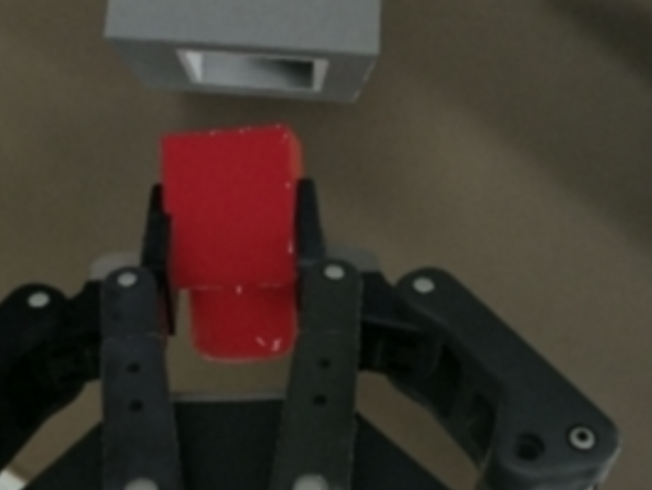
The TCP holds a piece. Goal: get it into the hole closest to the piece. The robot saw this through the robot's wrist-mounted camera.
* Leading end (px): [234, 139]
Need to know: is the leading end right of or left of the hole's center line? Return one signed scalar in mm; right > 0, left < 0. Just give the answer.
-3.6
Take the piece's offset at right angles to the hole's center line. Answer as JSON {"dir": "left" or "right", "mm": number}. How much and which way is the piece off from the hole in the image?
{"dir": "left", "mm": 3.6}
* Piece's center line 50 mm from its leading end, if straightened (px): [217, 329]
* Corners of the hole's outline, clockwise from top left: [185, 52], [319, 61], [312, 89], [199, 81]
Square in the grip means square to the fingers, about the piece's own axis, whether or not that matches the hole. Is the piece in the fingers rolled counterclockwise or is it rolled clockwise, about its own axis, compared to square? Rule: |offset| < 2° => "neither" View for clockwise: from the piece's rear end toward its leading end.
Counterclockwise
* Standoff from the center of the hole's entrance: 18.1 mm
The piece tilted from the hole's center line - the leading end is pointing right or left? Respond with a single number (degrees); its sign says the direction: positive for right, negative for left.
-7.8
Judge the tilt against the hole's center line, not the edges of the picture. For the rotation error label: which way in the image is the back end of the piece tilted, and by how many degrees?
Right, 7.8°
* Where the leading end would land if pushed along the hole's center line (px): [240, 72]
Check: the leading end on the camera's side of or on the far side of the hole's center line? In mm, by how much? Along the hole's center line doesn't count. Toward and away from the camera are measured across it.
Hard to tell from this view: probably between 7.0 mm to the camera's side and 5.0 mm to the far side. A closer look or another angle would help.
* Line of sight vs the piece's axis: 80.4°
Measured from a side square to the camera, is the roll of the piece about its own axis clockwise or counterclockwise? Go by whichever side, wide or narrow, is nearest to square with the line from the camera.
Counterclockwise
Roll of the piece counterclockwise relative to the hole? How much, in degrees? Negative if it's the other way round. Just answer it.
+7.9
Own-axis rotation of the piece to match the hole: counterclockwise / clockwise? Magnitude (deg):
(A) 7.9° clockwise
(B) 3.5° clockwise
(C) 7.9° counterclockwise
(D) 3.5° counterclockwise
A
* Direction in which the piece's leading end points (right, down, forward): [-0.04, -0.98, 0.18]
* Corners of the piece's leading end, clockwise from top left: [159, 135], [287, 124], [301, 144], [191, 152]
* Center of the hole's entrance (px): [253, 72]
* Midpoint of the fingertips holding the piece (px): [234, 208]
